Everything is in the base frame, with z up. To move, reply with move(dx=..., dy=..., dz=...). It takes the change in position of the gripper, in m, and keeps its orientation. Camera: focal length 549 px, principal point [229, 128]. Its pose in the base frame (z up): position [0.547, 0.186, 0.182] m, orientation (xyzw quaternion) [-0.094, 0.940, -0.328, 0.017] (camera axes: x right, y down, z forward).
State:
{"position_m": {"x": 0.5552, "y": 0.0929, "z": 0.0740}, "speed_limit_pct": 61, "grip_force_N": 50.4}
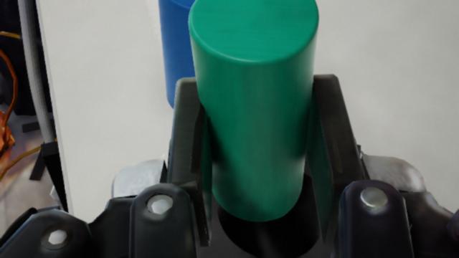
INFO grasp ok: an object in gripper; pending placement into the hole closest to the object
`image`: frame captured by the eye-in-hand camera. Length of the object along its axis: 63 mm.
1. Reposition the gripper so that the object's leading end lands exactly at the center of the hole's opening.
move(dx=-0.0057, dy=0.0045, dz=-0.0060)
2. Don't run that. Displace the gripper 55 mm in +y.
move(dx=0.0000, dy=0.0550, dz=0.0000)
